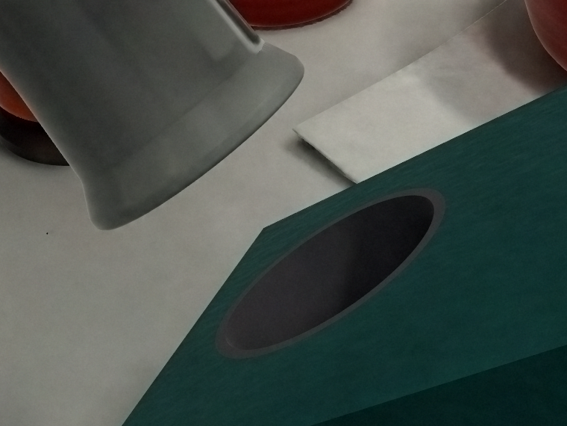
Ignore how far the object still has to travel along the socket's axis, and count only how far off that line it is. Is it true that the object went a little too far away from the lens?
No
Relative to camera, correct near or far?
Far
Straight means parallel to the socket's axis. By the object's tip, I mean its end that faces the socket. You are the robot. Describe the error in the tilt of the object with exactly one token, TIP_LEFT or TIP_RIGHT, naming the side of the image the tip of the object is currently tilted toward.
TIP_RIGHT
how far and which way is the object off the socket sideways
6.2 mm left
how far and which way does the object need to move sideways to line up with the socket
6.2 mm right
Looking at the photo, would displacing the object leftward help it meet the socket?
No
